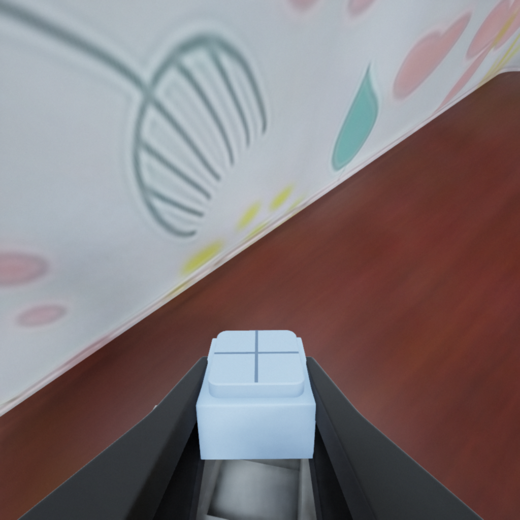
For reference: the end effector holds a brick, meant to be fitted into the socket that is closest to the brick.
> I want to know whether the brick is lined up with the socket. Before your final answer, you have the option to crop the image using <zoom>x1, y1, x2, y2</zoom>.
<zoom>100, 230, 390, 520</zoom>
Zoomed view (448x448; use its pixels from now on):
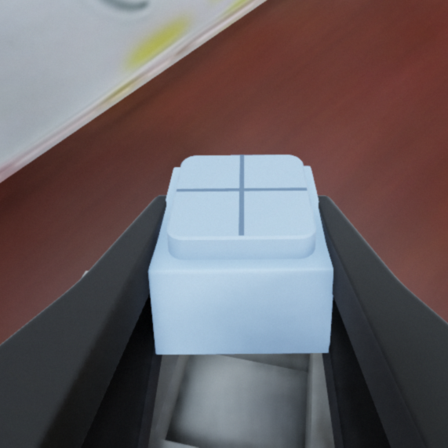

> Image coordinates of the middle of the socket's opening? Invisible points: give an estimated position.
(242, 378)

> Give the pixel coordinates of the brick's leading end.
(242, 285)

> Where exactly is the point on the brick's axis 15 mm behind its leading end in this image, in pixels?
(242, 227)

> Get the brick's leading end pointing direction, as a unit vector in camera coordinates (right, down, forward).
[0.01, 0.95, 0.32]

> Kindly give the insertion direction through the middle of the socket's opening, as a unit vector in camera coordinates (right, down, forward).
[-0.07, 0.95, 0.31]

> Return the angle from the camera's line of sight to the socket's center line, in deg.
37°

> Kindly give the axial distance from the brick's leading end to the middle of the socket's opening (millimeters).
29.7 mm

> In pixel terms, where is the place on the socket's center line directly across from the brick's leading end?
(251, 278)

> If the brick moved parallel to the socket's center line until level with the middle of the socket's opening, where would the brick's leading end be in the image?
(234, 386)

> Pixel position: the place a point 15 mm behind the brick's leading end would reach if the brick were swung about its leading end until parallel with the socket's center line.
(247, 226)

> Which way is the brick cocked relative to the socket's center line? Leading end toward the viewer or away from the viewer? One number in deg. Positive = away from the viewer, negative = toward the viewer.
+1

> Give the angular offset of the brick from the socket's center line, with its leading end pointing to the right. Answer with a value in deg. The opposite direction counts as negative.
+4

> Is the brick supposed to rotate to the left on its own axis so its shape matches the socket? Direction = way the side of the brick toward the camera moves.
Yes

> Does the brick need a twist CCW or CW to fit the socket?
It needs a 9° twist CW.

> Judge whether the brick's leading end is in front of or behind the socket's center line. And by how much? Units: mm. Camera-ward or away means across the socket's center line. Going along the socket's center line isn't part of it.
In front, 2.1 mm

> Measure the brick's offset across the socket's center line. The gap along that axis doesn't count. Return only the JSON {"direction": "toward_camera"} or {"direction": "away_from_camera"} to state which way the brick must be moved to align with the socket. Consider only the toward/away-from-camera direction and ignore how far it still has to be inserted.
{"direction": "away_from_camera"}
